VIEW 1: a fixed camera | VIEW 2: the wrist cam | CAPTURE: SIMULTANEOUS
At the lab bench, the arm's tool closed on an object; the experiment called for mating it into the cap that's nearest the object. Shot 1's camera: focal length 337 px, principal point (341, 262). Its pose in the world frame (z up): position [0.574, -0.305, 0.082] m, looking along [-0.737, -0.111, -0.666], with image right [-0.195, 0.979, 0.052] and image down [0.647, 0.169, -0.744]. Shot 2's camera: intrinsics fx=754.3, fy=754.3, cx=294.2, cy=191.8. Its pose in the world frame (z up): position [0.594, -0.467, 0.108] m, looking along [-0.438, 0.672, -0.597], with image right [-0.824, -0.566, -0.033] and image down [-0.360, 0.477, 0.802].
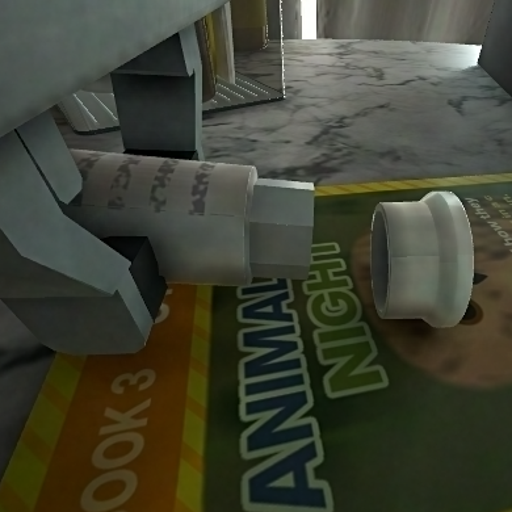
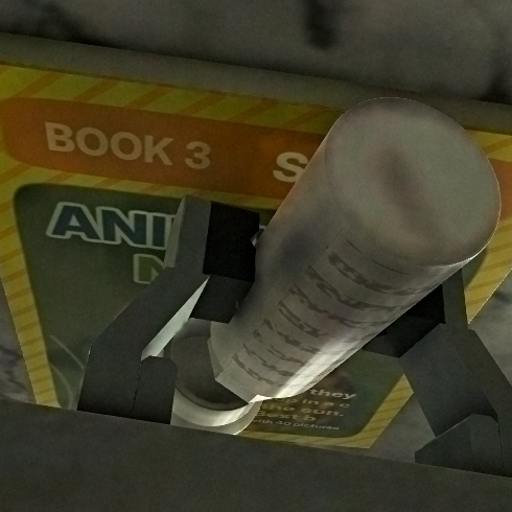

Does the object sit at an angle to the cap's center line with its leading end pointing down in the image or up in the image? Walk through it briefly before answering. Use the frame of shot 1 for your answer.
Leading end at (310, 231)
50 mm back along its center line: (89, 215)
If it were straight, that would be at (101, 235)
The difference has a component of 18.2 px up in the image
At about 4.32 px/mm, that's 18.2 / 4.32 = 4.2 mm
Its rear end leans asin(4.2 / 50) = 5° that way, so its leading end points down in the image
So: down
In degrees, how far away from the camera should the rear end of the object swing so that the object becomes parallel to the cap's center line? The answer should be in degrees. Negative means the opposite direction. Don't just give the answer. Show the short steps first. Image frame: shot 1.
If it were straight, the object would be seen about 92° from end-on
It's seen about 87° from end-on
Its rear end leans 92 - 87 = 5° toward the camera, so its leading end points away from the camera
So: +5
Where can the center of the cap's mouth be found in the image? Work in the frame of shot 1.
(378, 260)
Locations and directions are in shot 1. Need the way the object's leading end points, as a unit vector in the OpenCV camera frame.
[0.99, 0.06, 0.15]
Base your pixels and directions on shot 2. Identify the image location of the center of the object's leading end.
(255, 353)
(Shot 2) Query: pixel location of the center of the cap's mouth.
(218, 356)
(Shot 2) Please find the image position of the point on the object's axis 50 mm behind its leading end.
(332, 269)
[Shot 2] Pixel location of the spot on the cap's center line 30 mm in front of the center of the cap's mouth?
(253, 301)
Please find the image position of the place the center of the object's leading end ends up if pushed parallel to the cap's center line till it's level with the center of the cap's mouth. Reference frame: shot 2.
(235, 381)
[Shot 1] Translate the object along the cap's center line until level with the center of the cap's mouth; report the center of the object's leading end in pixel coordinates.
(377, 230)
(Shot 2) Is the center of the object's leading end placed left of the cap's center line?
no
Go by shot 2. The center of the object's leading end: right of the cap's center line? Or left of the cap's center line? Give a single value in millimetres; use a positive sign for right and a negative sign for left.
+4.8
